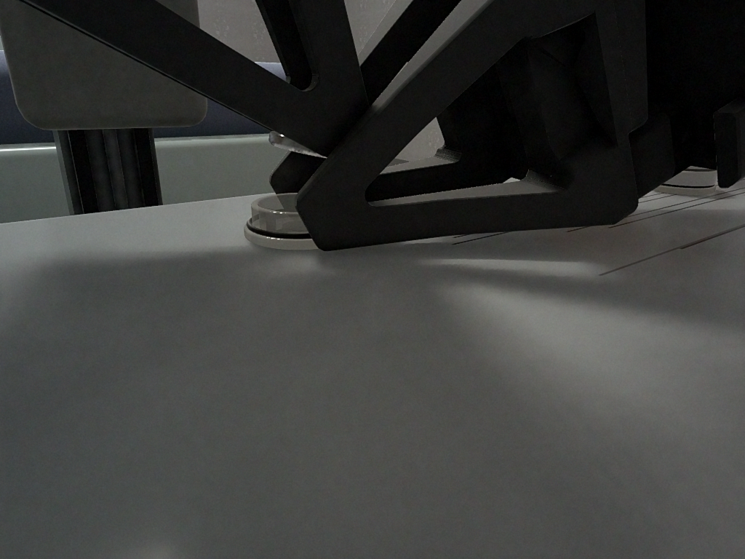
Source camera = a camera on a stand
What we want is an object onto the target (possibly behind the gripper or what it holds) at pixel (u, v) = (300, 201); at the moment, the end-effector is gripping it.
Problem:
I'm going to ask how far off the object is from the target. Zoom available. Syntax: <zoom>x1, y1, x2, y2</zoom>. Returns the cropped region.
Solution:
<zoom>190, 100, 400, 310</zoom>
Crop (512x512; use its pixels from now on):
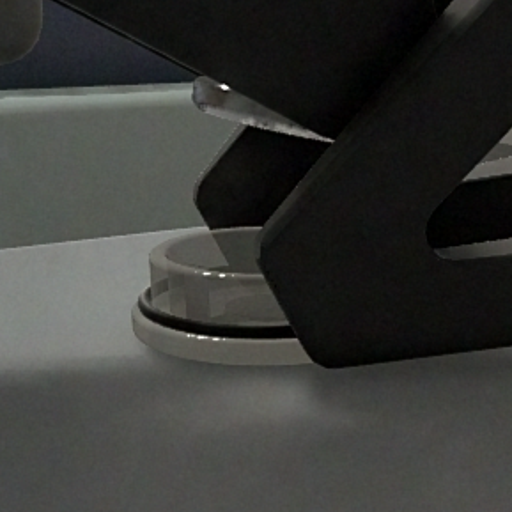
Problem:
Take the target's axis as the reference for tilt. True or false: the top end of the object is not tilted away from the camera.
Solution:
False
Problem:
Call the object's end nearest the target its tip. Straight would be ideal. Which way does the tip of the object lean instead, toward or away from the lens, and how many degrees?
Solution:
Toward the lens, 3°
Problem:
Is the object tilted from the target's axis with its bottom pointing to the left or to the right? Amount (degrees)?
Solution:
left, 11°
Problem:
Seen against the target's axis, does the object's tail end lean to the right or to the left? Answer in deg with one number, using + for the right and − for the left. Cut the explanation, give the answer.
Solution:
11
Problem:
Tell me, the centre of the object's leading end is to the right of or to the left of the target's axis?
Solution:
right
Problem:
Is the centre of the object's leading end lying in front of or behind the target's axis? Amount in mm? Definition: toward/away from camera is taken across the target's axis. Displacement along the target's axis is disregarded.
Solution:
0 mm
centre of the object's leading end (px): (287, 127)
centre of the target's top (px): (269, 248)
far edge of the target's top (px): (269, 224)
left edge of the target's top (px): (148, 249)
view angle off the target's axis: 77°
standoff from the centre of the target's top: 13 mm
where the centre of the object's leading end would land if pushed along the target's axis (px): (290, 247)
